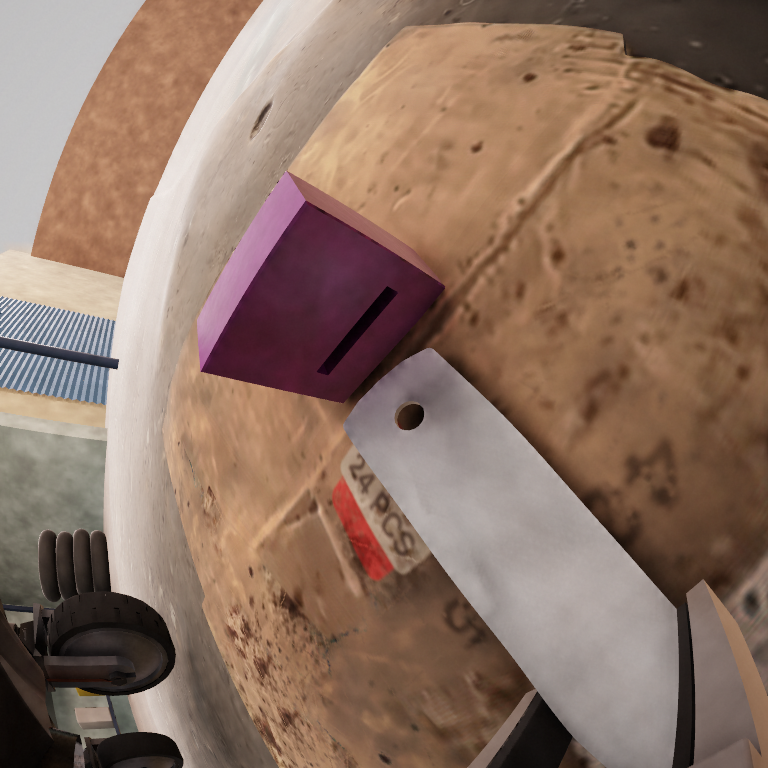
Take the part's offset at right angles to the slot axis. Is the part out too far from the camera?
Yes
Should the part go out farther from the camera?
No
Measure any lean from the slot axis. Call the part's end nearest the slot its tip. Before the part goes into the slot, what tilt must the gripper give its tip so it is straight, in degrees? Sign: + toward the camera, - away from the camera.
+4.0°
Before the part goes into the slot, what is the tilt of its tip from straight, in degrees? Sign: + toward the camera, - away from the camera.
-4.0°
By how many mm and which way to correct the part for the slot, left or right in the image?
0.8 mm left
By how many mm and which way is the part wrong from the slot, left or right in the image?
0.8 mm right
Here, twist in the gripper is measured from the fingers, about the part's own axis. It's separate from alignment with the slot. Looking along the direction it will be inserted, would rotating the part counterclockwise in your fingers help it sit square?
Yes
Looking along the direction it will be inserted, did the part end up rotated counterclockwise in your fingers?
No
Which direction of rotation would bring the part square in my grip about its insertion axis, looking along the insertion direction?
Counterclockwise
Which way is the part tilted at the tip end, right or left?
Left
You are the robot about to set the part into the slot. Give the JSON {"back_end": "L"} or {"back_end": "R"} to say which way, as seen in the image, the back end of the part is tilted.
{"back_end": "R"}
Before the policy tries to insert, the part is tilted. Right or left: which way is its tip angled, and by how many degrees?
Left, 9.0 degrees
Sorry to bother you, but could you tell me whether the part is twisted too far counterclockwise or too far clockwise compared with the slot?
Clockwise
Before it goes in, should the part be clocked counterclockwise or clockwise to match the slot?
counterclockwise
